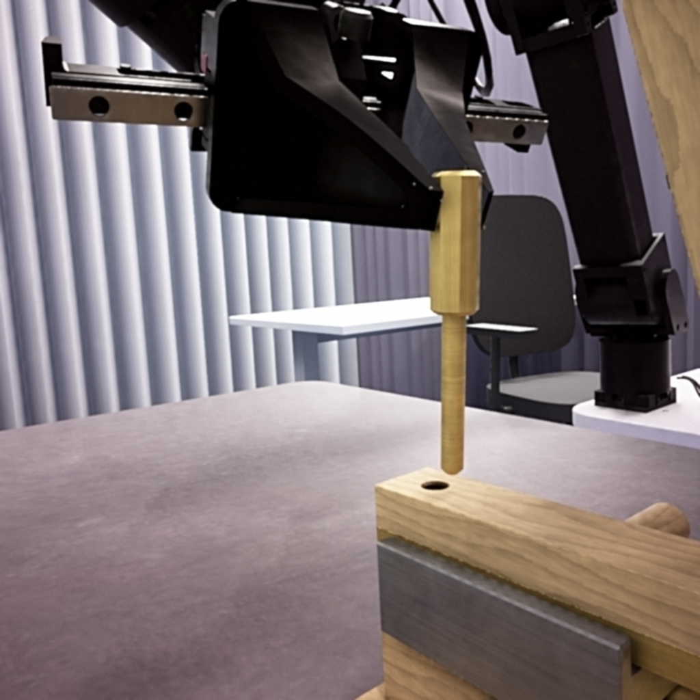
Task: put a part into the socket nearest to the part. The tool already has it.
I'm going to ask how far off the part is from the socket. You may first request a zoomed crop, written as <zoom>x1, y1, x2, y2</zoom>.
<zoom>360, 360, 550, 550</zoom>
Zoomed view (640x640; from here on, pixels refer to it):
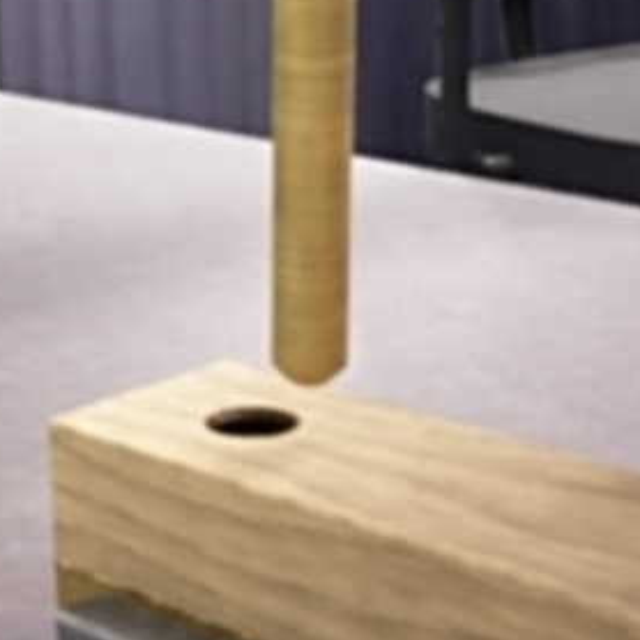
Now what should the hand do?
Swing the part's rear end 2° left and 3° farther from the camera, pivoting on its bottom. Shift the part 4.6 mm left and 7.2 mm farther from the camera. Then push it straight in.
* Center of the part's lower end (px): [309, 379]
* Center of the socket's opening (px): [251, 421]
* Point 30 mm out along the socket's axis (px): [238, 58]
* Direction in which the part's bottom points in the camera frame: [0.02, 0.98, 0.19]
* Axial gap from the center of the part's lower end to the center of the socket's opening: 5.9 mm
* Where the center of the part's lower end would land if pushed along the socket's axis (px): [311, 452]
